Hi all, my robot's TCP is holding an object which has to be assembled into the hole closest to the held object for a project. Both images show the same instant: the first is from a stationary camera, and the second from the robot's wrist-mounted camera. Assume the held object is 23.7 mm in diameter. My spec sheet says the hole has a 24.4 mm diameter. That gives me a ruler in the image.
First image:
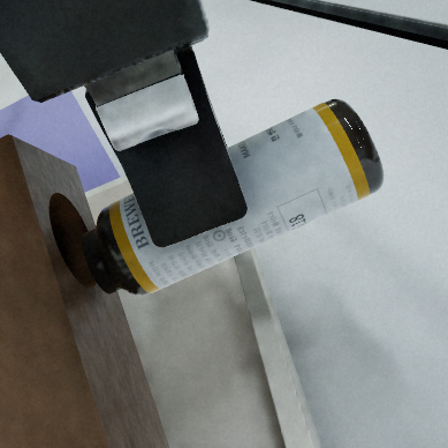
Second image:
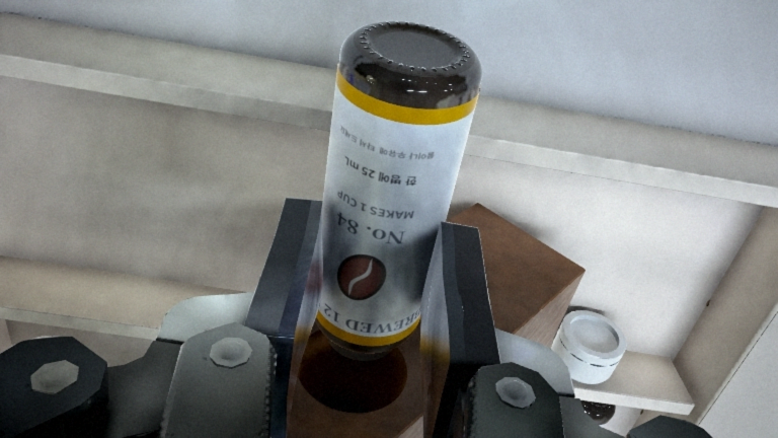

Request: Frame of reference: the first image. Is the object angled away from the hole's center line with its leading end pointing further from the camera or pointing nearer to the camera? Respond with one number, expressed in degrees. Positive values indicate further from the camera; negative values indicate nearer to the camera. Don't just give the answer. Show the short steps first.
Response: If it were straight, the object would be seen about 72° from end-on
It's seen about 72° from end-on
Its tail end leans 72 - 72 = 0°
=> 0

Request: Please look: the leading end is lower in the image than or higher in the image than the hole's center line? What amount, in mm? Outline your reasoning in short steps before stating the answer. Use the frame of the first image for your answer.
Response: Leading end at (98, 263), hole at (74, 239)
Gap along the axis ≈ 2.4 mm
Pushed straight in, it lands at (89, 266)
Its miss has a component of 30.6 px toward the bottom of the picture
Scale that way ≈ 4.13 px/mm
Offset = 30.6 / 4.13 = 7.4 mm
=> 7.4 mm lower

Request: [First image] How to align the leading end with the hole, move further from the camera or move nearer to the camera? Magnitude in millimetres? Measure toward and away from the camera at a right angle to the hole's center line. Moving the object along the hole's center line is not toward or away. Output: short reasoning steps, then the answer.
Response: The first image: leading end at (98, 263), hole at (74, 239)
The second image: leading end at (361, 332), hole at (352, 365)
Let g be the gap along the axis, d the offset away from the first image's camera, and s the offset downward in the first image
s ≈ 7.4 mm
In the first image it looks 3.1 mm out along the axis: 0.94 g + 0.33 d - 0.01 s = 3.1
In the second image it looks 0.5 mm across the axis (right is positive): -0.91 d + 0.41 s = 0.5
Solving: g = 2.4 mm, d = 2.8 mm
=> 2.8 mm nearer

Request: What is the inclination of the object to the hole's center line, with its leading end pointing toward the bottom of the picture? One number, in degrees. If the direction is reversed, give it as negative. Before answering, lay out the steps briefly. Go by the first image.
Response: Leading end at (98, 263)
50 mm back along its center line: (286, 176)
If it were straight, that would be at (291, 185)
The difference has a component of 10.3 px toward the top of the picture
At about 4.34 px/mm, that's 10.3 / 4.34 = 2.4 mm
Its tail end leans asin(2.4 / 50) = 3° that way, so its leading end points toward the bottom of the picture
=> +3
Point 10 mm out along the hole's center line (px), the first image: (111, 224)
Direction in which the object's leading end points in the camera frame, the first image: [-0.89, 0.43, 0.14]
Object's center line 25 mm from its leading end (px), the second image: (377, 249)
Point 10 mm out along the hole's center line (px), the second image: (359, 334)
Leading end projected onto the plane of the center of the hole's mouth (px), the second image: (360, 339)

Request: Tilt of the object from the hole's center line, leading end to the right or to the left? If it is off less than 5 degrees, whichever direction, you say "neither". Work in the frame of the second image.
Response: neither

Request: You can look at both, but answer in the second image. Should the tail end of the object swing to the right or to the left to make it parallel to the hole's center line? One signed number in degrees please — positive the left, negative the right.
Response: -1
